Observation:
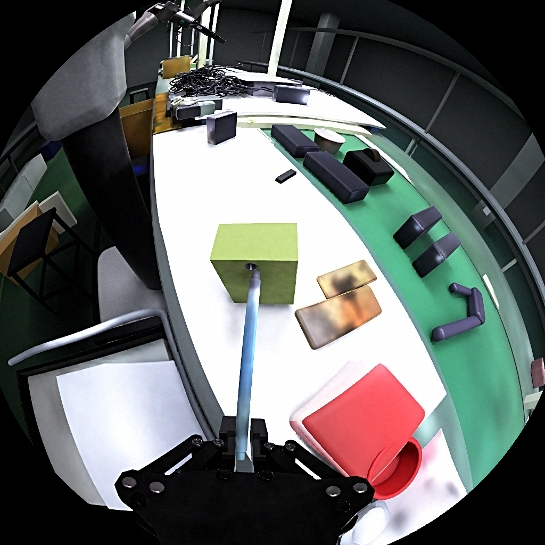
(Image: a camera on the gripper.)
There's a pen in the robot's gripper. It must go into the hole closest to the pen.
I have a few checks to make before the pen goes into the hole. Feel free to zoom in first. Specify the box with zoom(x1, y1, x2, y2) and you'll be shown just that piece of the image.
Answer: zoom(200, 220, 300, 320)
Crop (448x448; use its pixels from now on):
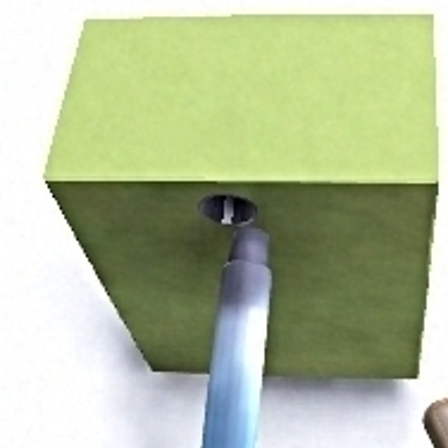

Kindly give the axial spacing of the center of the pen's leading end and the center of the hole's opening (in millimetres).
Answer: 3.2

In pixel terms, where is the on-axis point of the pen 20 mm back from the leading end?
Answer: (238, 350)

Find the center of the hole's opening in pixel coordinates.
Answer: (227, 210)

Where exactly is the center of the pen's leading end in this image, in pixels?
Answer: (250, 234)

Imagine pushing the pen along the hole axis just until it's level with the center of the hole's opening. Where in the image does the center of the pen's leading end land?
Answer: (252, 218)

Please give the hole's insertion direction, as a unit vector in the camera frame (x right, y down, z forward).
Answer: [0.05, -0.86, 0.50]

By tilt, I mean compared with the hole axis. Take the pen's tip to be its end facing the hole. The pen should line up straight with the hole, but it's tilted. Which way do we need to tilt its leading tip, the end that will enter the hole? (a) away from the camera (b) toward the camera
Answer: a

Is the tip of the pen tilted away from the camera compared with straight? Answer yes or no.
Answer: no

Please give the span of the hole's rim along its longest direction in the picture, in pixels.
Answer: 53

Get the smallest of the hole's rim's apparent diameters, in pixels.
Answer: 28

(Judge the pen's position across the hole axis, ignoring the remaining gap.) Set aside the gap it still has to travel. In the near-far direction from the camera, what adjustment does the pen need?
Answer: Move it nearer the camera.

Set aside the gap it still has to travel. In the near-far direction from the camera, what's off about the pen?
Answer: It's too far from the camera.
